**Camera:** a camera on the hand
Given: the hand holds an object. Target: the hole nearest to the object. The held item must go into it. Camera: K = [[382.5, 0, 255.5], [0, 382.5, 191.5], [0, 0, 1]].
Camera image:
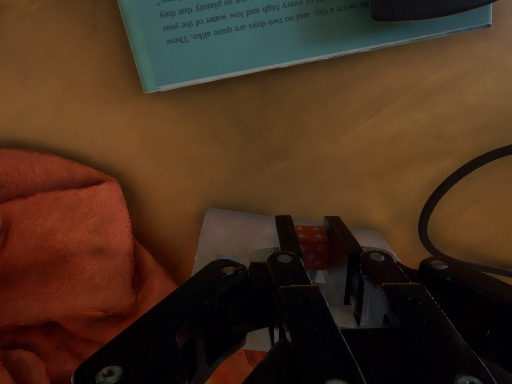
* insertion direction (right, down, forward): [-0.17, 0.93, 0.33]
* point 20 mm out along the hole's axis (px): [314, 231]
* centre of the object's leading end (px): [306, 261]
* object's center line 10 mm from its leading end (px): [308, 242]
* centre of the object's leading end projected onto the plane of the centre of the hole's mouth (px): [305, 269]
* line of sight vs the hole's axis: 61°
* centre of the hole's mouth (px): [304, 271]
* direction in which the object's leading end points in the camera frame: [-0.04, 0.94, 0.35]
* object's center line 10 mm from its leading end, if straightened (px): [311, 242]
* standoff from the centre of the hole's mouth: 4.0 mm
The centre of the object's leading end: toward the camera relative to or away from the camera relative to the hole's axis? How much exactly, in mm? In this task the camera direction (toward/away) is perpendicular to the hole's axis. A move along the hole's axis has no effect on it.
1.7 mm away
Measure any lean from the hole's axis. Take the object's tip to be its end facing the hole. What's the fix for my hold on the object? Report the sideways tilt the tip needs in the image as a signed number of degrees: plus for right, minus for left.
-7°
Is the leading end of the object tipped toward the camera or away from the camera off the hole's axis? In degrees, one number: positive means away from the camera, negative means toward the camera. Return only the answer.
+3
